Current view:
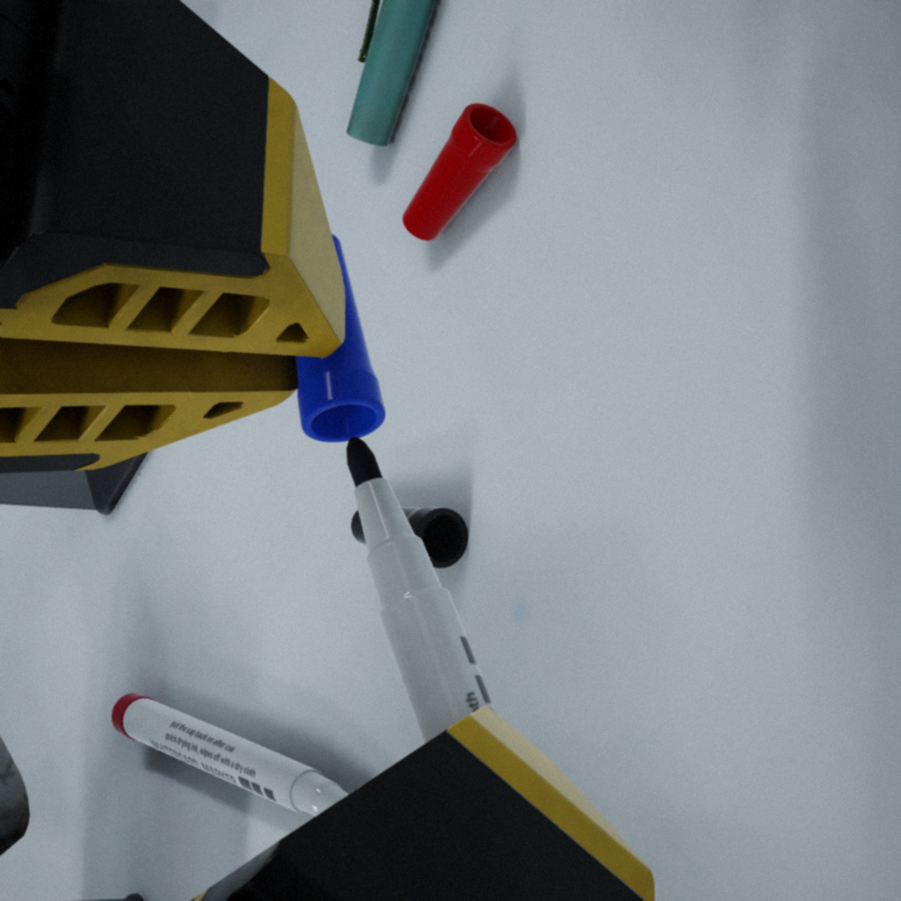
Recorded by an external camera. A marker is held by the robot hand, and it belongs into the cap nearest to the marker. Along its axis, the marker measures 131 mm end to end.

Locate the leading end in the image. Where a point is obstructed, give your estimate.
[352, 437]

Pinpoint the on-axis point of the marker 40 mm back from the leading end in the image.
[438, 668]

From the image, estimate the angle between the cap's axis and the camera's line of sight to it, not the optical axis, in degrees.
61.0 degrees

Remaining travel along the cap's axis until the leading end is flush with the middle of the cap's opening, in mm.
5.2 mm

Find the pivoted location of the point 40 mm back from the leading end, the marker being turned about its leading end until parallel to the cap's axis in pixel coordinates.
[395, 670]

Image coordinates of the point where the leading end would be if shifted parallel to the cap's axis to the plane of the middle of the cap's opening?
[347, 409]

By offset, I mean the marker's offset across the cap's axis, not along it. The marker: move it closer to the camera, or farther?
Farther

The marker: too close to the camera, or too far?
Too close

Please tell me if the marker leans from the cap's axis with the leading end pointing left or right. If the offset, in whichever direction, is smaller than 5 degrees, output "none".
Left

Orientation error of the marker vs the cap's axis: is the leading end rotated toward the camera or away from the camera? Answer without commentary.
Toward

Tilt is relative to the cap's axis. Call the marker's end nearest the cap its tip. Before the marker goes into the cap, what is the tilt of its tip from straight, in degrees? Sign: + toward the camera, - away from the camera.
+7.0°
